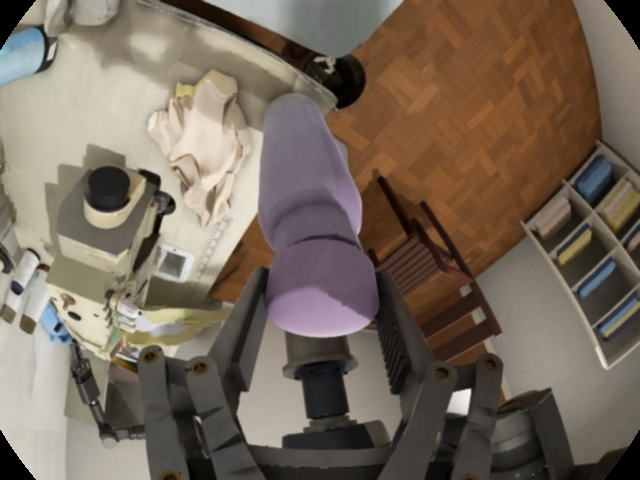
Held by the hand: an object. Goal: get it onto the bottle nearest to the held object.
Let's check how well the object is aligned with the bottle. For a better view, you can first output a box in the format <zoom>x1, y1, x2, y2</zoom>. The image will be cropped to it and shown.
<zoom>240, 210, 380, 350</zoom>
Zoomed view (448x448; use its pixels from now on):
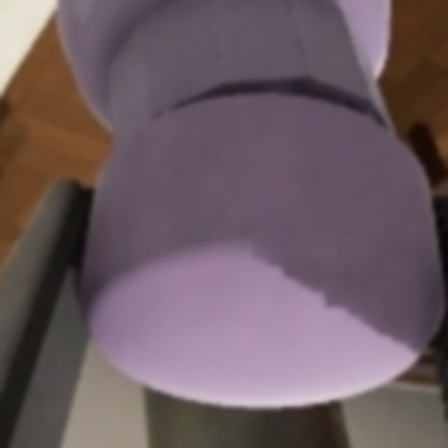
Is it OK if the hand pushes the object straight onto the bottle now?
Not yet. Tilt the object's rear end 9° right, pivoting on its leading end. Then guide it straight on.
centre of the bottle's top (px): (257, 179)
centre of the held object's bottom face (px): (262, 203)
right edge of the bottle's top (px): (398, 151)
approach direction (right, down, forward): [-0.15, -0.72, 0.68]
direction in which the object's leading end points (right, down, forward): [0.01, -0.73, 0.68]
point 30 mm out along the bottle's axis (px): (287, 334)
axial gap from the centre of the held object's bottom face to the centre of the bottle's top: 5.0 mm
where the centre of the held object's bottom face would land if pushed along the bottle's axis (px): (257, 180)
